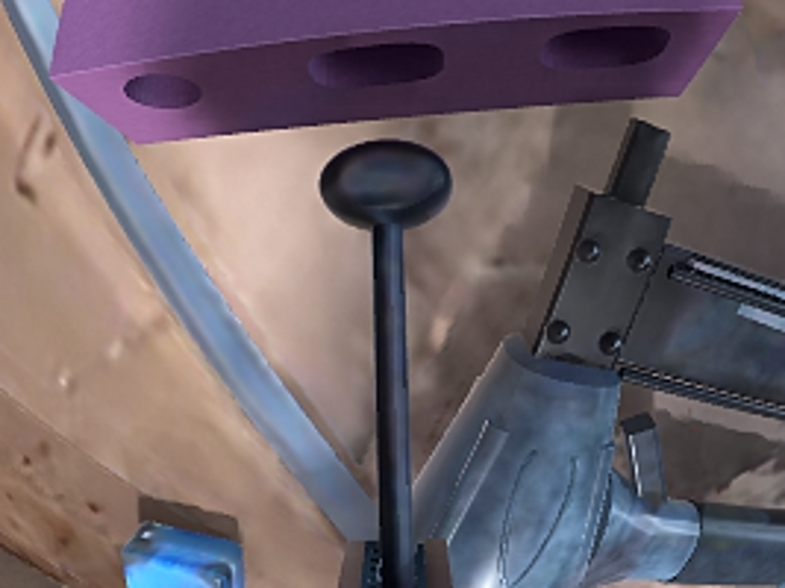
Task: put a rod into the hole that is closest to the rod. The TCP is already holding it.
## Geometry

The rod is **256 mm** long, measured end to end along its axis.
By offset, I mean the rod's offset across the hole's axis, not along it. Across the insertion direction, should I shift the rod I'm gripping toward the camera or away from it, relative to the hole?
I should shift it toward the camera.

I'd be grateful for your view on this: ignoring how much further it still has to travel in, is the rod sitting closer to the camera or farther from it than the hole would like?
farther

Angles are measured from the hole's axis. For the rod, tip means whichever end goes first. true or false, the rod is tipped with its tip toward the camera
false
